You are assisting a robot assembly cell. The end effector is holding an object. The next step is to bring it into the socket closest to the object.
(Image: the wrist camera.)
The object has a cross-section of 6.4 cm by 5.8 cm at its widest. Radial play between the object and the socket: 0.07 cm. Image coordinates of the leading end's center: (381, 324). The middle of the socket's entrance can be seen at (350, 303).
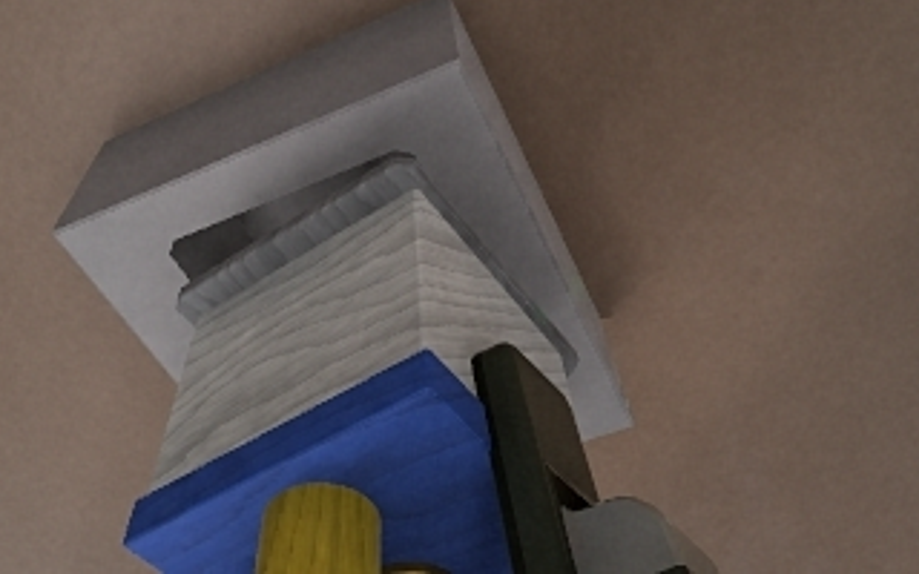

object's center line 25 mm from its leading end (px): (380, 423)
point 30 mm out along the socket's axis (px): (344, 407)
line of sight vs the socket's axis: 42 degrees
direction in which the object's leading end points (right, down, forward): [0.01, -0.48, 0.87]
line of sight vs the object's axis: 43 degrees
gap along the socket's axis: 16.2 mm
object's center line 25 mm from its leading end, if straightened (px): (380, 422)
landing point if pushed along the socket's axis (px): (381, 273)
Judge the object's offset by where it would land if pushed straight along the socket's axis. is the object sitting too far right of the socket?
yes
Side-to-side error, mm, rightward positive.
6.8 mm
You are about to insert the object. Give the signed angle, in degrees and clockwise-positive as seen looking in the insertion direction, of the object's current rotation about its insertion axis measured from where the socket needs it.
-11°
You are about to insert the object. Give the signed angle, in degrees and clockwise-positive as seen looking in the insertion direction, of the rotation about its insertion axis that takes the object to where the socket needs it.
+11°
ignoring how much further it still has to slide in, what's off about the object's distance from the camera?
it's too close
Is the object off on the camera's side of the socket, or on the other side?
the camera's side
